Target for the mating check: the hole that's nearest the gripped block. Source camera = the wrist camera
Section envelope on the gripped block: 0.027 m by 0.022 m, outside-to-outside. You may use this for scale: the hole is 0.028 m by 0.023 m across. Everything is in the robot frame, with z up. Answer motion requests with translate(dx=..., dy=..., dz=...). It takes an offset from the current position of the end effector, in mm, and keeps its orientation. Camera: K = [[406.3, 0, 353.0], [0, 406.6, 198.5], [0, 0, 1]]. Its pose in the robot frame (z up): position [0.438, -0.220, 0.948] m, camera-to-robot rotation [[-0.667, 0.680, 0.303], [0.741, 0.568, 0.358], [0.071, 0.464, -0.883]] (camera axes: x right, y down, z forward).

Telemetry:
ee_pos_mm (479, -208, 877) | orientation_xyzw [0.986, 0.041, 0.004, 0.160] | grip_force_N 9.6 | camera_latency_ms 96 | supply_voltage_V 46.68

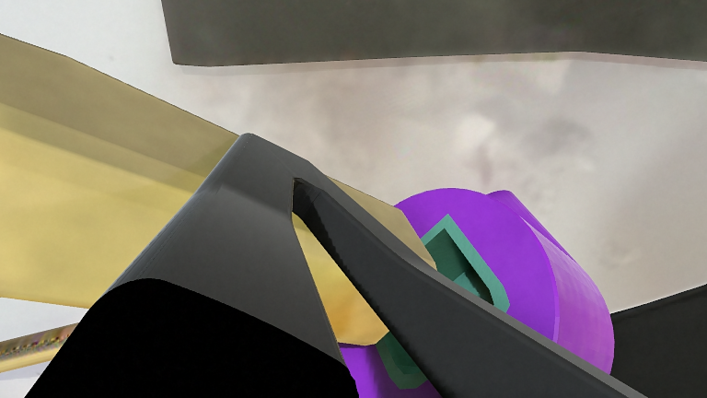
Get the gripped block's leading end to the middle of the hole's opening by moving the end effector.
translate(dx=-4, dy=7, dz=6)
